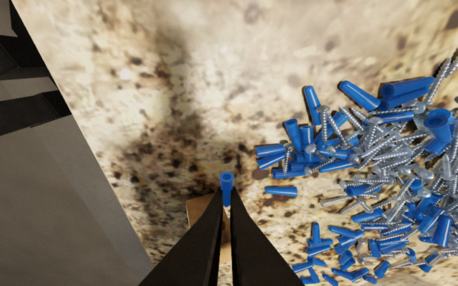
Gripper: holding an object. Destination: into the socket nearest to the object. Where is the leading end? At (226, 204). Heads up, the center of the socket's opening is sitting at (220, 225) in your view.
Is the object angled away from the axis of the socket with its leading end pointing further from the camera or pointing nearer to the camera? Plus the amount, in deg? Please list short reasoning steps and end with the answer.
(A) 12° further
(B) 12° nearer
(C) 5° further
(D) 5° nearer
If it were straight, the object would be seen about 41° from end-on
It's seen about 36° from end-on
Its tail end leans 41 - 36 = 5° nearer to the camera, so its leading end points further from the camera
Answer: C

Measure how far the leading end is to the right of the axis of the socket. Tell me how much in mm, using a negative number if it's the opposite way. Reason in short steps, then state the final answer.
Leading end at (226, 204), socket at (220, 225)
Gap along the axis ≈ 22.3 mm
Pushed straight in, it lands at (226, 224)
Its miss has a component of 5.5 px to the right
Scale that way ≈ 1.27 px/mm
Offset = 5.5 / 1.27 = 4.3 mm
Answer: 4.3

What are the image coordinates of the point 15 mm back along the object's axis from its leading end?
(226, 190)

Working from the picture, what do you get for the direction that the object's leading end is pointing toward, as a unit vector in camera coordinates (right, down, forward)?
[-0.01, 0.84, 0.54]
